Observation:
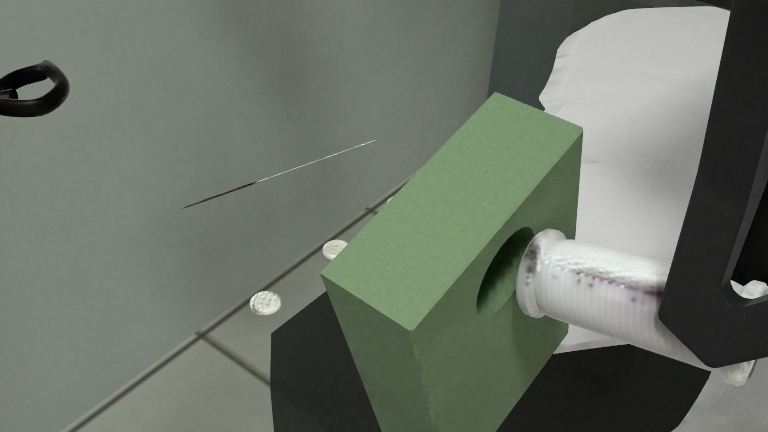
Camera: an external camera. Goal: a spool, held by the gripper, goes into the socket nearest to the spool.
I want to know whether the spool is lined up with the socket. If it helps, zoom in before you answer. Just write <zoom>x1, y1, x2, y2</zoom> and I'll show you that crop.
<zoom>420, 110, 720, 410</zoom>
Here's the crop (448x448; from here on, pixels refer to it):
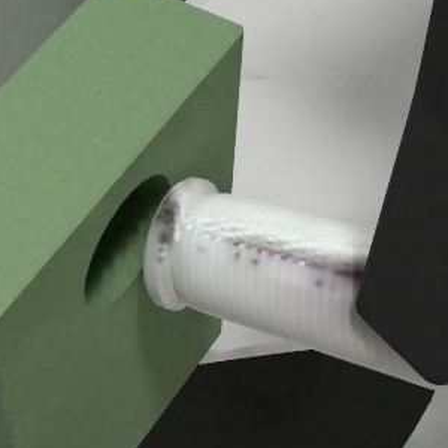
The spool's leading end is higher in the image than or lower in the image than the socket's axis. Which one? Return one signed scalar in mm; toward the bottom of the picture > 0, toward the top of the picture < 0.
-3.7
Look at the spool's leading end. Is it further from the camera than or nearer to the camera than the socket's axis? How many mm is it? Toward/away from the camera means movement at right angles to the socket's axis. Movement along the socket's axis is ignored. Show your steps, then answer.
Leading end at (174, 240), socket at (128, 243)
Gap along the axis ≈ 2.5 mm
Pushed straight in, it lands at (161, 233)
Its miss has a component of 24.1 px further from the camera
Scale that way ≈ 2.07 px/mm
Offset = 24.1 / 2.07 = 11.6 mm
Answer: further, 11.6 mm
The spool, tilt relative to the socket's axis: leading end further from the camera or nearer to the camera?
further
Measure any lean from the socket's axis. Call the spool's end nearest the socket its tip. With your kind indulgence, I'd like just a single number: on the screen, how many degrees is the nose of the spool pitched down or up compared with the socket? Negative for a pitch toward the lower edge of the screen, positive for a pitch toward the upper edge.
-11°
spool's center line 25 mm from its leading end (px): (325, 283)
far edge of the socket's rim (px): (150, 253)
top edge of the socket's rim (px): (165, 175)
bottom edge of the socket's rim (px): (92, 310)
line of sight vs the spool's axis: 65°
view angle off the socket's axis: 71°
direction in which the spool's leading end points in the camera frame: [-0.77, -0.21, 0.60]
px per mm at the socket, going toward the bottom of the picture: 6.5
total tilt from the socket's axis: 14°
